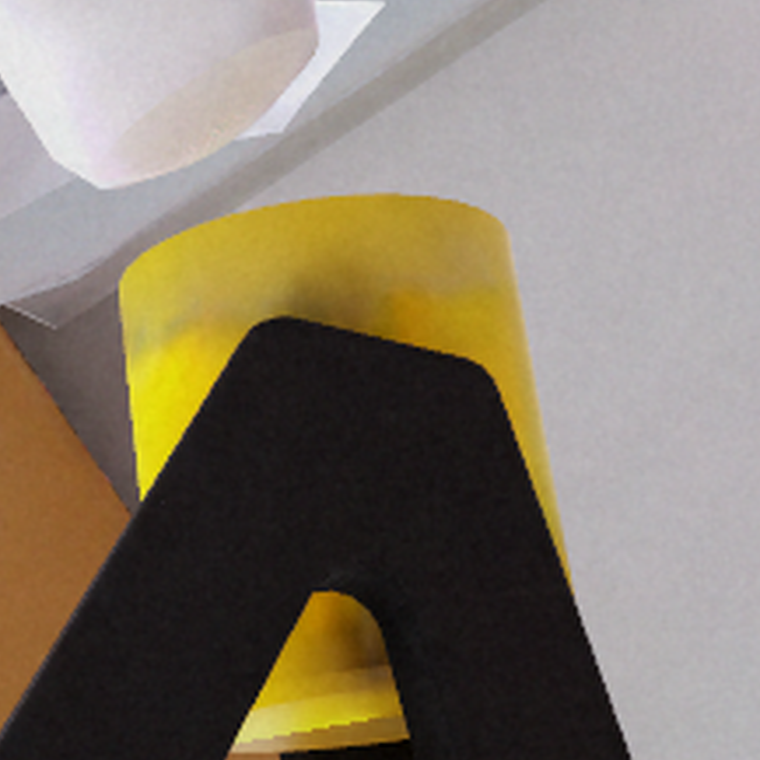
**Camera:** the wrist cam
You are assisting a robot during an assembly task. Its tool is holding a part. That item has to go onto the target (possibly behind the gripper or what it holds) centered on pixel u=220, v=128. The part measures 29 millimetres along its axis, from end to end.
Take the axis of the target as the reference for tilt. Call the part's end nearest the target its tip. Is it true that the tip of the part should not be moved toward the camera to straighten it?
No

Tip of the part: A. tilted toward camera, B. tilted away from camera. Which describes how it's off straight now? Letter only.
B

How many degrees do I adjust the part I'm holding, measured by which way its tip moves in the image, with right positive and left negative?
-24°

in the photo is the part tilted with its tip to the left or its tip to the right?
right

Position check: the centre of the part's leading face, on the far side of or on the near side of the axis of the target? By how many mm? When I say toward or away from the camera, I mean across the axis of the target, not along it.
0.2 mm to the near side

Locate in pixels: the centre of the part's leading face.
(314, 270)

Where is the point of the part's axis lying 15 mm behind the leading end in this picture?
(346, 492)

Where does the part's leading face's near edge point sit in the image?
(288, 201)

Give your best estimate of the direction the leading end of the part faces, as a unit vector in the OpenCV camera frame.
[-0.11, -0.92, 0.37]

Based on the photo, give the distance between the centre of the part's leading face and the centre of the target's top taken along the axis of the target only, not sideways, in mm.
11.5

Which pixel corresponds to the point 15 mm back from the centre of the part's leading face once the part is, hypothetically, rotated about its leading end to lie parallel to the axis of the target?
(443, 462)

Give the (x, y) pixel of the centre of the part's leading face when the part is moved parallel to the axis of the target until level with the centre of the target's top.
(218, 129)

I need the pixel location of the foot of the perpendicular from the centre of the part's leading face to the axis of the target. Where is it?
(315, 269)

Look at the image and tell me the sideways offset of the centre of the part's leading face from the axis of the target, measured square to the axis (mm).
0.2
